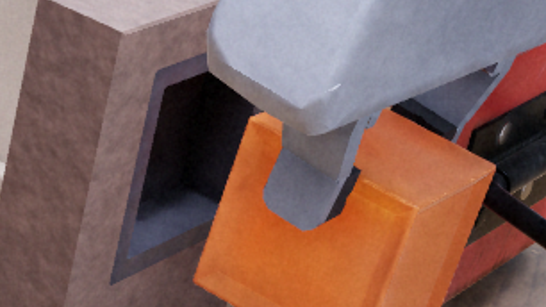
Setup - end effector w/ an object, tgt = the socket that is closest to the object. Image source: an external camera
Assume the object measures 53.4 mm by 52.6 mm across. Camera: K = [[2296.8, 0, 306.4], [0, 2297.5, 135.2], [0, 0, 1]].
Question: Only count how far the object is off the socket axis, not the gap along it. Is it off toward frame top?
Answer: Yes
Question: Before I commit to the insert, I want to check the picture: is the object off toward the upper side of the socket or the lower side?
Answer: It's off toward the upper side in the picture.
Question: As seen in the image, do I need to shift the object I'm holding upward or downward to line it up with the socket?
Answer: downward
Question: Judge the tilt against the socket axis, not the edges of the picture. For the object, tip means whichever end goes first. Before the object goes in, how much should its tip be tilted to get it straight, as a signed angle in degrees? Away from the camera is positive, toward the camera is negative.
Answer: +3.6°
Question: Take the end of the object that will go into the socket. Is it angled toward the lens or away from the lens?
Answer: Toward the lens
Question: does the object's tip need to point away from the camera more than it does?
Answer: yes
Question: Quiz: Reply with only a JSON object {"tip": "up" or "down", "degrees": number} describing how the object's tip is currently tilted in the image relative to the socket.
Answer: {"tip": "up", "degrees": 3.4}
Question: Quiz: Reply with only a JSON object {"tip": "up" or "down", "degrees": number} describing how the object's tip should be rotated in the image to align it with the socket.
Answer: {"tip": "down", "degrees": 3.4}
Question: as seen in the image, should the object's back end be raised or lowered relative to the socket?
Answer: it should be raised.
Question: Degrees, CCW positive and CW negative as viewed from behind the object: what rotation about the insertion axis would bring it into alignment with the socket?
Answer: 3.2°
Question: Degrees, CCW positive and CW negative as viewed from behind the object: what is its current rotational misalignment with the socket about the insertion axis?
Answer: -3.2°
